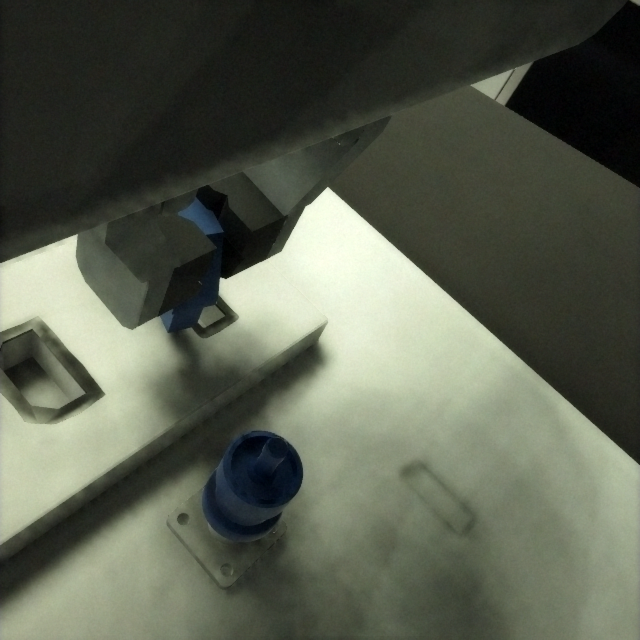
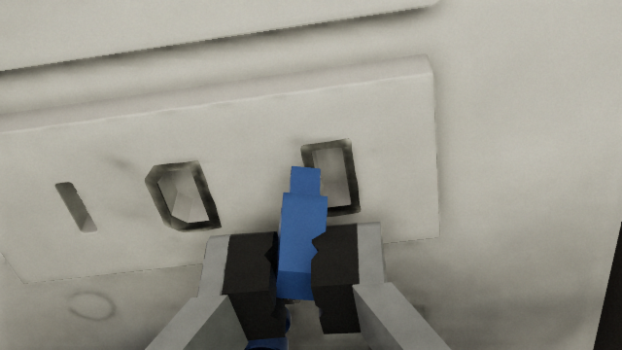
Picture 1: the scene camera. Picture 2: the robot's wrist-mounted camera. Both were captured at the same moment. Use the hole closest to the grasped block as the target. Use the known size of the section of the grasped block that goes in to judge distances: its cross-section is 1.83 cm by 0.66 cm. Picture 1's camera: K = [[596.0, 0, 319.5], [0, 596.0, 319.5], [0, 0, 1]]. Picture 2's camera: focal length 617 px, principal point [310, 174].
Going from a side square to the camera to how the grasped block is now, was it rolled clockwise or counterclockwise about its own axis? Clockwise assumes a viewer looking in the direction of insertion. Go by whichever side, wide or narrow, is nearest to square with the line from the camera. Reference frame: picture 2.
clockwise
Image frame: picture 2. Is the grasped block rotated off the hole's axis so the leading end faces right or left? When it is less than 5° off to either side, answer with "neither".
neither
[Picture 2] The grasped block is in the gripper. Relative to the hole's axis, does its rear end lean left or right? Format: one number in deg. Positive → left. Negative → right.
1
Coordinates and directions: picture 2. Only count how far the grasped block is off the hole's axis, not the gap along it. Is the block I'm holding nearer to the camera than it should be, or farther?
It's farther than it should be.
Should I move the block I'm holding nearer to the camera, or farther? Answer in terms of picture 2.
I should move it nearer.
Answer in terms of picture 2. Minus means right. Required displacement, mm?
-7 mm
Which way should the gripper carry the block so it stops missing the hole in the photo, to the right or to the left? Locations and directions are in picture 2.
It should carry it to the right.
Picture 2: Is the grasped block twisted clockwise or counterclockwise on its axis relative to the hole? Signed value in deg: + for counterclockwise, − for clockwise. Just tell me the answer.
-16
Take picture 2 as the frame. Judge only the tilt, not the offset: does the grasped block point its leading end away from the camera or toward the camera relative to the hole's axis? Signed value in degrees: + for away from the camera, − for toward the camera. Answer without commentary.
-4
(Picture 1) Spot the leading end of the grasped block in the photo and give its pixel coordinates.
[166, 295]
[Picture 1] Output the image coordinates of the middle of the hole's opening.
[188, 293]
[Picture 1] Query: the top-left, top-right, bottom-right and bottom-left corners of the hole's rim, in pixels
[149, 272], [174, 260], [227, 315], [203, 328]
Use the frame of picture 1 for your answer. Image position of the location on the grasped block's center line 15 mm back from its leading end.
[179, 252]
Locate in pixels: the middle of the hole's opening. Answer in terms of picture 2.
[332, 179]
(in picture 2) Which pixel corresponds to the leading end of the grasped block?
[301, 194]
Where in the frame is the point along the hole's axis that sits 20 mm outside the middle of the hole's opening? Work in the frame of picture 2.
[334, 240]
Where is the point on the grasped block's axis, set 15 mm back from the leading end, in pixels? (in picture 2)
[299, 244]
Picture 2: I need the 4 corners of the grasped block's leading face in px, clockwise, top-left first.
[291, 165], [320, 168], [311, 221], [284, 218]
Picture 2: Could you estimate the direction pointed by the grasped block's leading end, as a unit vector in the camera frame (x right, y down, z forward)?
[0.02, -0.70, 0.71]
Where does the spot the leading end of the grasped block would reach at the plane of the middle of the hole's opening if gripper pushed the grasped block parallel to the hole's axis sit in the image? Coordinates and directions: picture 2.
[302, 183]
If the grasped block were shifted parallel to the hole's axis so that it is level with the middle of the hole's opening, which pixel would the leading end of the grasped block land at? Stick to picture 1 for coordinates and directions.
[163, 306]
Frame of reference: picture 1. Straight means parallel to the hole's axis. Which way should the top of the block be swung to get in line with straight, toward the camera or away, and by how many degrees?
Away from the camera, 4°
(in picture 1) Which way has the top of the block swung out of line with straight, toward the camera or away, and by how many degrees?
Toward the camera, 4°
